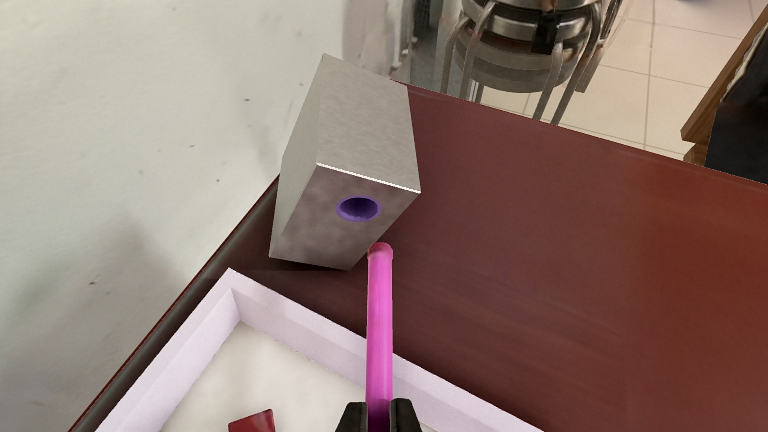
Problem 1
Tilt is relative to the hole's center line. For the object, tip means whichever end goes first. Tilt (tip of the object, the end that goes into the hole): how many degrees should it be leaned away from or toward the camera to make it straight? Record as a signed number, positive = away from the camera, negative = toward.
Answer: 5°
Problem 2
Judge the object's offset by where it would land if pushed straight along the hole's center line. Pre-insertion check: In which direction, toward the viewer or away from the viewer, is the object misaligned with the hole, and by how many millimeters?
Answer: Toward the viewer, 2 mm
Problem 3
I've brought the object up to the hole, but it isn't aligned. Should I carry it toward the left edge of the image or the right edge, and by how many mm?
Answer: The left edge, 7 mm
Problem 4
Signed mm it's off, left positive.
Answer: -7 mm
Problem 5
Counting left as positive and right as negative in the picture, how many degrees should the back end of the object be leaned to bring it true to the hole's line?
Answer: -3°
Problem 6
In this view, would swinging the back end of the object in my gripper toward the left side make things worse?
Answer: Yes
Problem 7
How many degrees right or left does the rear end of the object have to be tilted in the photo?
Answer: 3° right.
